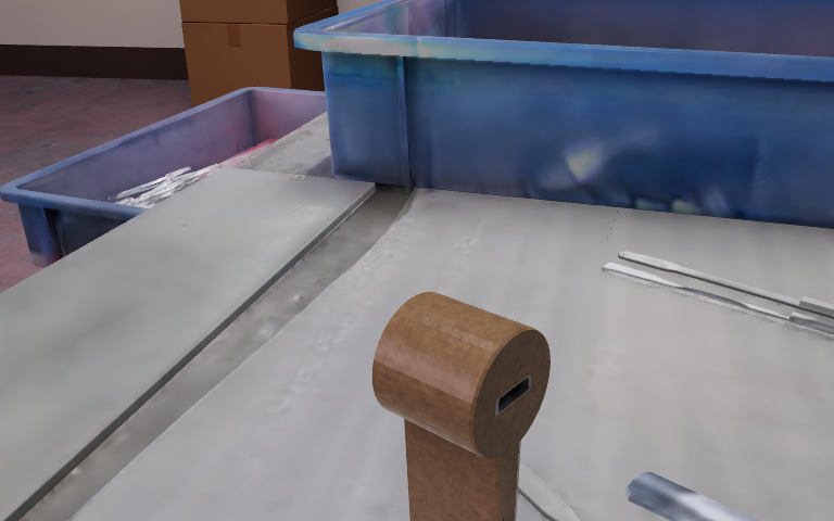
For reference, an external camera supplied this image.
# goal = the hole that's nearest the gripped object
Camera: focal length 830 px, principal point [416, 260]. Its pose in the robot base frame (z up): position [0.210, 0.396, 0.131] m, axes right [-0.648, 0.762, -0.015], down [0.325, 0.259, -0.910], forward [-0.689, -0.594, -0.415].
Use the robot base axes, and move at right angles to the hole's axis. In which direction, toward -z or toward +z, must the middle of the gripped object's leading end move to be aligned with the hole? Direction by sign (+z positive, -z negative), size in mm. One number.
4

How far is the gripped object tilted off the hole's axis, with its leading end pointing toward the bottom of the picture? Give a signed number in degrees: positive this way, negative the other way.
0

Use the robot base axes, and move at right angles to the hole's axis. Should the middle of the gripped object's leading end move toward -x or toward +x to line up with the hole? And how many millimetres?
-x, 4 mm

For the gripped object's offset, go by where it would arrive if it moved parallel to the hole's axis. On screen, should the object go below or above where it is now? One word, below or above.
above

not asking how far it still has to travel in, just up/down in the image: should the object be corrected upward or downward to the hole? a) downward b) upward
b

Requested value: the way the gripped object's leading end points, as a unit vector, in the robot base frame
[0.00, -1.00, 0.01]

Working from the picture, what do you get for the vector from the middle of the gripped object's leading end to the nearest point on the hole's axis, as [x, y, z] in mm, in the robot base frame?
[-3.9, 0.0, 3.8]

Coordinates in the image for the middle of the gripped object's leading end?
[632, 481]

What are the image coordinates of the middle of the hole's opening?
[513, 394]

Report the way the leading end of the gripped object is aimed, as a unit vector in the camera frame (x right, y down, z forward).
[-0.76, -0.26, 0.59]

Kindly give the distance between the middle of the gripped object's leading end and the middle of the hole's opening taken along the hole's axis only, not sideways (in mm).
25 mm

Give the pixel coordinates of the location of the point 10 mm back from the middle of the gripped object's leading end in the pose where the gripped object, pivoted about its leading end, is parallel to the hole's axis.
[692, 509]

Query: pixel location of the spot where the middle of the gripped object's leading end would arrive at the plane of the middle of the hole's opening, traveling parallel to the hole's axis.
[500, 422]
